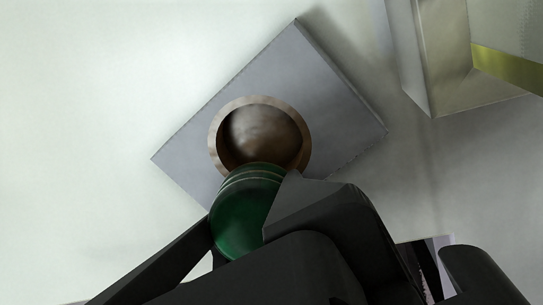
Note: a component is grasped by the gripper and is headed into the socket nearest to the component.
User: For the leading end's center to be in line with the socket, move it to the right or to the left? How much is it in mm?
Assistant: left, 6.1 mm

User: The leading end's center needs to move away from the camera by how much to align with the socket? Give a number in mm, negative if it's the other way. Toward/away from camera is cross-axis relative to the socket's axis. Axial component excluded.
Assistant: -20.2

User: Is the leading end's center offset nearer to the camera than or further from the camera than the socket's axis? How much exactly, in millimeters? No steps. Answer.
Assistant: further, 20.2 mm

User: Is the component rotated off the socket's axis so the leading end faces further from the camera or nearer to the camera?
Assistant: further

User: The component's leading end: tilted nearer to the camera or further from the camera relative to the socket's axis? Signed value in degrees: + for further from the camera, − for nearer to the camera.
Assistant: +4.9
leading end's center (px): (260, 199)
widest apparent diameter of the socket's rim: 88 px
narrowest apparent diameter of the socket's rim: 80 px
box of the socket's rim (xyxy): [215, 103, 303, 184]
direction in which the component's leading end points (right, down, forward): [0.05, -0.34, 0.94]
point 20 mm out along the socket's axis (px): (252, 167)
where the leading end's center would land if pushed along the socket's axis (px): (262, 191)
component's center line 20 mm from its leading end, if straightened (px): (253, 228)
